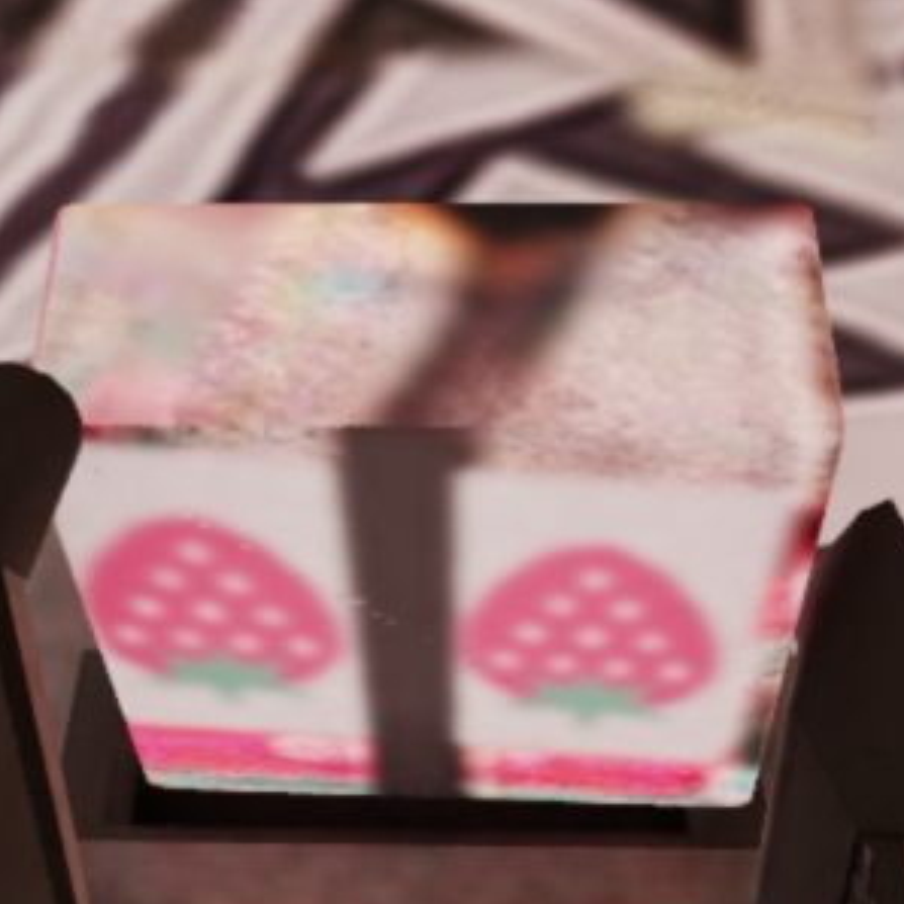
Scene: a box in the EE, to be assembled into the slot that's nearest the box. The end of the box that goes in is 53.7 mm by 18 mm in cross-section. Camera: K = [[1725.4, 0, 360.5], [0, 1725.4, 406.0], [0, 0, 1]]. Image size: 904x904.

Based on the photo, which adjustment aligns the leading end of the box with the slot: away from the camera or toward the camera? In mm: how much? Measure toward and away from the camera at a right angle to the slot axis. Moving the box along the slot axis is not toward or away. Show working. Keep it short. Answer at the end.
Leading end at [447, 706], slot at [408, 743]
Gap along the axis ≈ 5.6 mm
Pushed straight in, it lands at [447, 745]
Its miss has a component of 1.3 px toward the camera
Scale that way ≈ 8.53 px/mm
Offset = 1.3 / 8.53 = 0.2 mm
Final answer: away, 0.2 mm
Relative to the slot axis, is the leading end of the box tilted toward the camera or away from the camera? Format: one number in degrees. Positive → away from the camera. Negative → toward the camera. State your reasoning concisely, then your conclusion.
If it were straight, the box would be seen about 40° from end-on
It's seen about 25° from end-on
Its tail end leans 40 - 25 = 15° toward the camera, so its leading end points away from the camera
Final answer: 15
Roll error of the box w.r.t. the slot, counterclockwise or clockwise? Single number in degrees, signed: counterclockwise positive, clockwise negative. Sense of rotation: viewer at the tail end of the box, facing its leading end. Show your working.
Across its leading end, its midline runs from [156, 697] to [739, 716]
Matched to the slot, that would run from [156, 698] to [739, 715]
So it's rolled about 0°
Final answer: 0
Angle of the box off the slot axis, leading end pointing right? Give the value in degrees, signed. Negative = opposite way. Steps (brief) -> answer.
Leading end at [447, 706]
50 mm back along its center line: [486, 388]
If it were straight, that would be at [458, 255]
The difference has a component of 26.6 px right
At about 14.36 px/mm, that's 26.6 / 14.36 = 1.9 mm
Its tail end leans asin(1.9 / 50) = 2° that way, so its leading end points left
Final answer: -2
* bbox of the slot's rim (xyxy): [100, 663, 717, 833]
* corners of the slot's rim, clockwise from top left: [128, 663], [691, 668], [717, 833], [100, 825]
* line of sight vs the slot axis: 39°
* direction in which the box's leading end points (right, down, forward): [-0.01, 0.57, 0.82]
